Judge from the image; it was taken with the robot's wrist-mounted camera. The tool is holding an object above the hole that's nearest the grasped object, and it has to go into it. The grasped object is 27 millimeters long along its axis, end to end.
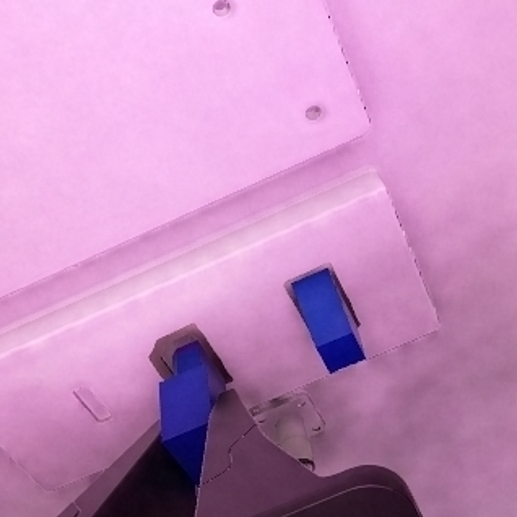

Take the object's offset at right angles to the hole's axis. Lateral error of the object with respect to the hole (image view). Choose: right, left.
Right

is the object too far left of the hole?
no

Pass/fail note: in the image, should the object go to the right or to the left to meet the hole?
To the left
